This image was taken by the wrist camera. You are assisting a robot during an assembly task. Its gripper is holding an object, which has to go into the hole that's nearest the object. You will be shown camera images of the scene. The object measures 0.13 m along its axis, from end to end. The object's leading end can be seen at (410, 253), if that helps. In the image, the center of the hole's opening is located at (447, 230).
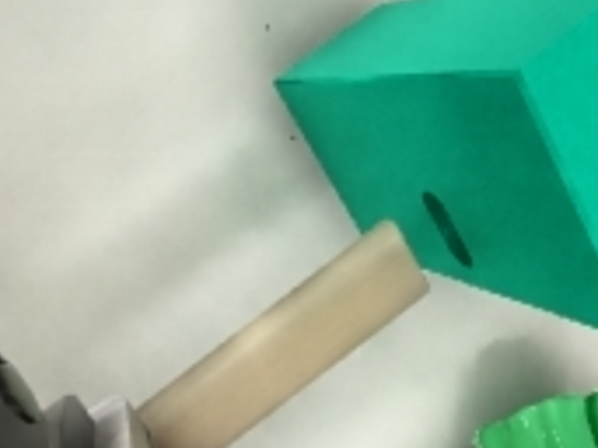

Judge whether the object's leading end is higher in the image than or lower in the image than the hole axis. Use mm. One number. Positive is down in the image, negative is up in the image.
-0.6
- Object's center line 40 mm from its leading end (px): (202, 415)
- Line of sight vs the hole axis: 68 deg
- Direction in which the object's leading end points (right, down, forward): [0.79, -0.59, 0.15]
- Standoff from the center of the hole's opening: 6.8 mm
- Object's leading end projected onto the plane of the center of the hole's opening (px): (444, 227)
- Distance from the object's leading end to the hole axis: 0.7 mm
